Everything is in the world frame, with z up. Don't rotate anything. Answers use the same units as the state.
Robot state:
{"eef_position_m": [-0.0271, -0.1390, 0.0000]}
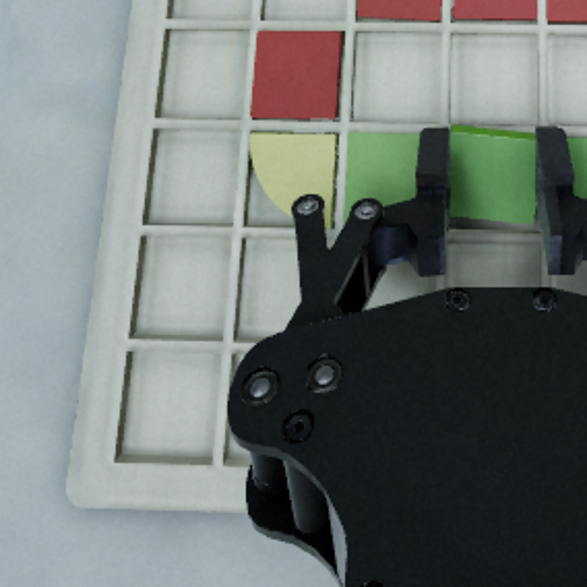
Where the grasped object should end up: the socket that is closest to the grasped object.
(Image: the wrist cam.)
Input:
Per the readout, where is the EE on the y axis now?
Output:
-0.1390
